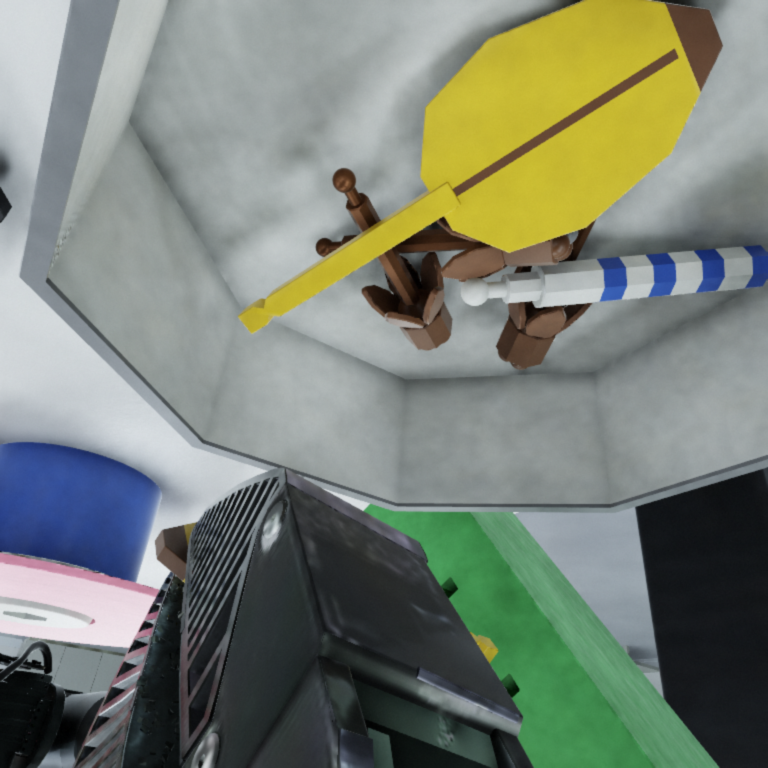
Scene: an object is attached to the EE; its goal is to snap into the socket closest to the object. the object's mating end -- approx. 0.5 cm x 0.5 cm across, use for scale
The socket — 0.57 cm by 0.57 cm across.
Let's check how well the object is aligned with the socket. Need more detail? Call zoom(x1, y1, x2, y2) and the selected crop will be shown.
zoom(450, 590, 590, 730)
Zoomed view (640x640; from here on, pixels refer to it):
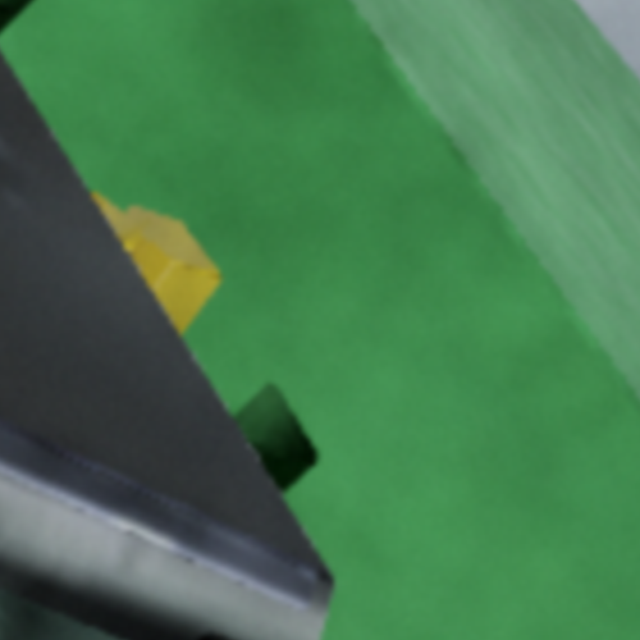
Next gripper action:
Tilt the object's rear end 7° to the near side, pivoting on its leading end. Roll it 8° clockwise, as seen from its rear end. Shift the object 8 mm toward the bottom of the picture and 2 mm to the far side. Then push it straight in.
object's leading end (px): (180, 280)
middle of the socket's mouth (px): (265, 447)
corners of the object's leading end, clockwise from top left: (181, 219), (226, 278), (179, 343), (135, 282)
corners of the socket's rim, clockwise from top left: (212, 436), (272, 378), (321, 458), (259, 516)
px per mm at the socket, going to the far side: 14.1
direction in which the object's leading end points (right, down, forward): [0.73, 0.44, 0.52]
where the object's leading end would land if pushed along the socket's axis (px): (308, 322)
